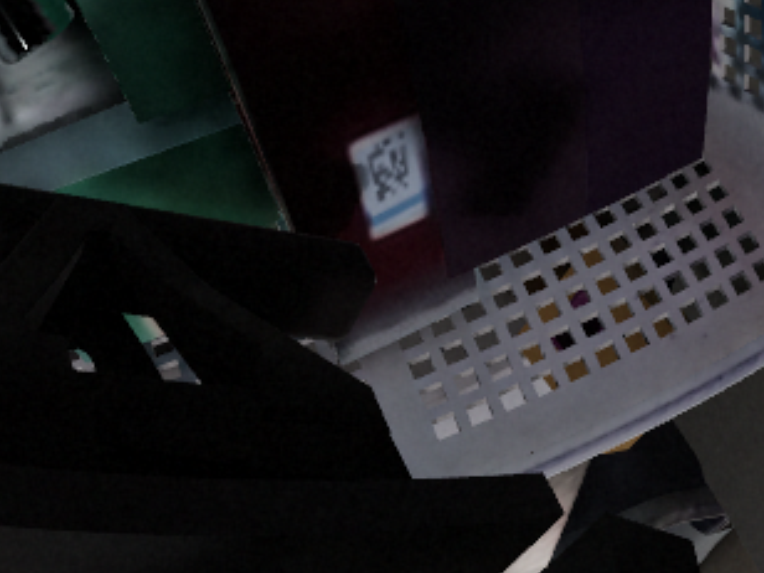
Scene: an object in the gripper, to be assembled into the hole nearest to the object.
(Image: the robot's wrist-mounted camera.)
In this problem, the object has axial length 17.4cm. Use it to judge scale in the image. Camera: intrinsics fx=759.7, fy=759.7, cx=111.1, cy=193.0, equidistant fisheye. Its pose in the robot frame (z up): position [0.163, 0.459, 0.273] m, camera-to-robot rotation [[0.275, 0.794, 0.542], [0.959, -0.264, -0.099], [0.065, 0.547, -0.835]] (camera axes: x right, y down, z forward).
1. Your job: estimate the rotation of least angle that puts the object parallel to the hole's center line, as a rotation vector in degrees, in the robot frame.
[-10, 6, -9]

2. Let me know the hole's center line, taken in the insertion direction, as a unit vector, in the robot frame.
[0.63, 0.74, -0.23]

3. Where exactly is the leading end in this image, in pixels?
(356, 294)

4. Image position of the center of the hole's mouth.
(579, 324)

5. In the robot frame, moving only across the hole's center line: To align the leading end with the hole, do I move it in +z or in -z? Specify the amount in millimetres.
-z, 9.2 mm

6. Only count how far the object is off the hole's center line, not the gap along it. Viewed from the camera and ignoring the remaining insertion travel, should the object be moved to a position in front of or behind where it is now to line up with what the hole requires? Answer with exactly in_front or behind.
behind

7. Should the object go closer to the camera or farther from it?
Farther

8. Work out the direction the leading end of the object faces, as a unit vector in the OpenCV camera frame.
[0.96, 0.17, 0.23]

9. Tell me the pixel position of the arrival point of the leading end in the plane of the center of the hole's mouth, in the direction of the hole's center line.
(604, 327)

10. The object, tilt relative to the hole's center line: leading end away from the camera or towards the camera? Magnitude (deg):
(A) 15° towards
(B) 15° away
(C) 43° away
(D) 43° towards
A

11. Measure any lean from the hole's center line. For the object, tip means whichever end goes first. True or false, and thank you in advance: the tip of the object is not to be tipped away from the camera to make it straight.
False

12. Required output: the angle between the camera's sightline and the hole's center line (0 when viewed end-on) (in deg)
26°
